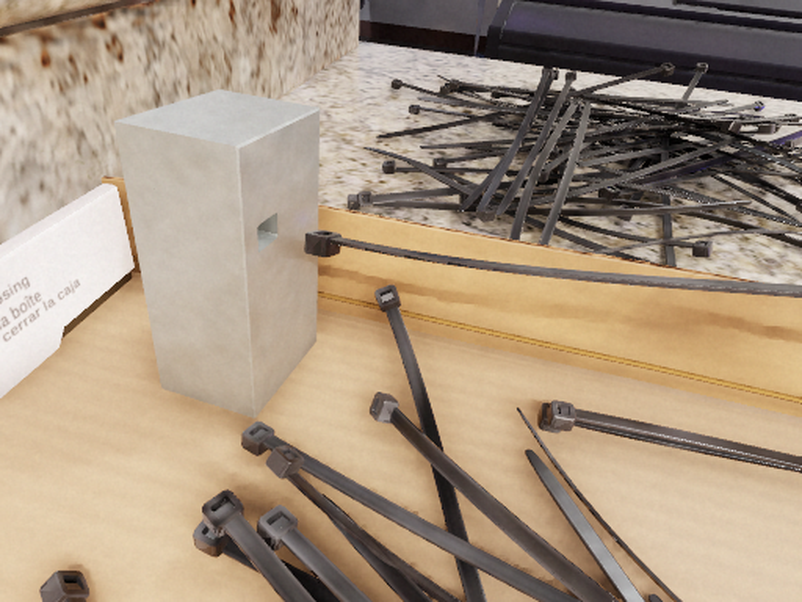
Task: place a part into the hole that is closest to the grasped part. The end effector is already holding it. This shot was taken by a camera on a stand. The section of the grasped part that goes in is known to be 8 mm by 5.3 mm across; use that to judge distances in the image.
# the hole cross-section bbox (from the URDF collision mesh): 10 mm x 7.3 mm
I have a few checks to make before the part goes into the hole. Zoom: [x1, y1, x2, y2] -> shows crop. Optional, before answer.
[220, 110, 450, 340]
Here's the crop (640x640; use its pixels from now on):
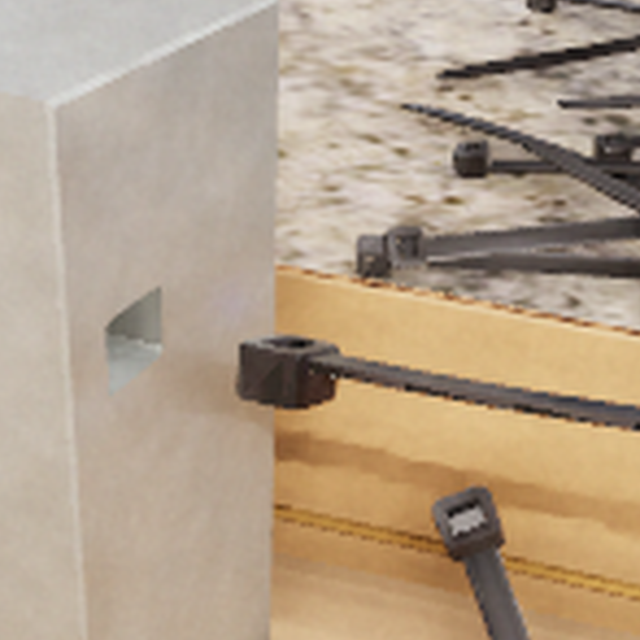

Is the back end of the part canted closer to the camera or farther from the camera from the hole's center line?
Closer

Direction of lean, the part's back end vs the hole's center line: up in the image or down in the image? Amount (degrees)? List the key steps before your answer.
Leading end at (249, 364)
30 mm back along its center line: (571, 405)
If it were straight, that would be at (570, 440)
The difference has a component of 33.7 px up in the image
At about 11.88 px/mm, that's 33.7 / 11.88 = 2.8 mm
Its back end leans asin(2.8 / 30) = 5° that way, so its leading end points down in the image
Answer: 5° up

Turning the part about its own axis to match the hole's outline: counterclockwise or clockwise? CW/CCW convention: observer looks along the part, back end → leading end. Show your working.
Across its leading end, its midline runs from (249, 391) to (249, 336)
Matched to the hole, that would run from (252, 389) to (246, 337)
So it's rolled about 14° clockwise
Answer: Counterclockwise

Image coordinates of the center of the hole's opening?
(135, 339)

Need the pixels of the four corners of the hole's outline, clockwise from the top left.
(104, 323), (161, 283), (163, 354), (108, 398)

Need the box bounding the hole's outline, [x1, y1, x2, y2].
[104, 283, 163, 398]

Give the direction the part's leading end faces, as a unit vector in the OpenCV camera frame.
[-0.94, -0.15, 0.29]

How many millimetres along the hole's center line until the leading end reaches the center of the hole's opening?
11.3 mm

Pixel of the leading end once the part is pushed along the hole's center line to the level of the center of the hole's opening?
(136, 337)

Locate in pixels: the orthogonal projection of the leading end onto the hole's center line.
(248, 366)
